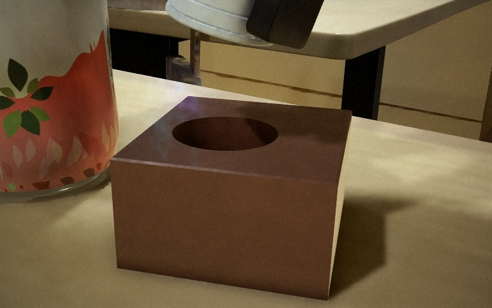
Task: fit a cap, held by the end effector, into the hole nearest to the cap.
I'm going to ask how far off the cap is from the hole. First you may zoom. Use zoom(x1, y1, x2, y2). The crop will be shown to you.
zoom(80, 0, 340, 260)
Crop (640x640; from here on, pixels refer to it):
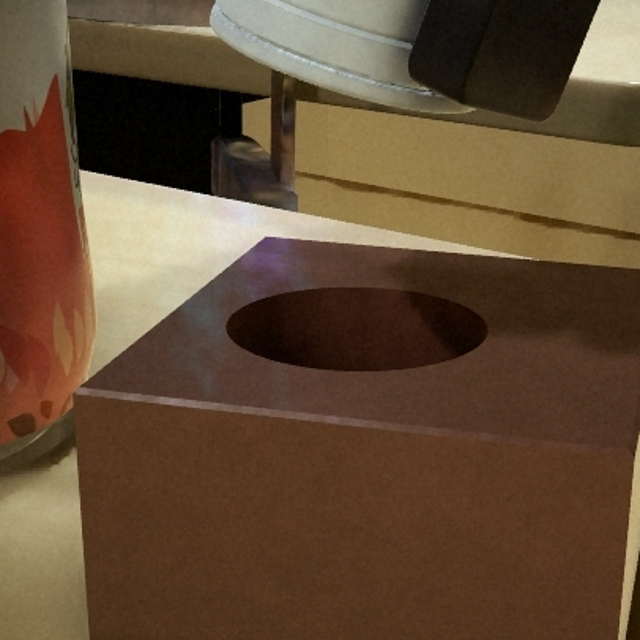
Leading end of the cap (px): (346, 64)
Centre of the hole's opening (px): (357, 325)
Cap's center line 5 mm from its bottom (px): (359, 20)
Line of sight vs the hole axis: 71 degrees
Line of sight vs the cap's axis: 78 degrees
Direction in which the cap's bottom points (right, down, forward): [-0.29, 0.87, 0.40]

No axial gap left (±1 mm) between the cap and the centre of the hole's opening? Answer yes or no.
No
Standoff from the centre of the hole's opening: 33.0 mm
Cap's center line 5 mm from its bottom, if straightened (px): (347, 18)
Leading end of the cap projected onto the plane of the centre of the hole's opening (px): (344, 340)

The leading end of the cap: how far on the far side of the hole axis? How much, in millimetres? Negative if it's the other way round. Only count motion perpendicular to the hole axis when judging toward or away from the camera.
-5.7

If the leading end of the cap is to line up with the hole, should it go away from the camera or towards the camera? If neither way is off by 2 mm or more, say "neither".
Away

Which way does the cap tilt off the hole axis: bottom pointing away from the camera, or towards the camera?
Away

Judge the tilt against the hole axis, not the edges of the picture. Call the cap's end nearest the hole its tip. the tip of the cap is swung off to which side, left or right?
left

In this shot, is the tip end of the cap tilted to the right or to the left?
It's tilted to the left.
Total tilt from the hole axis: 16 degrees
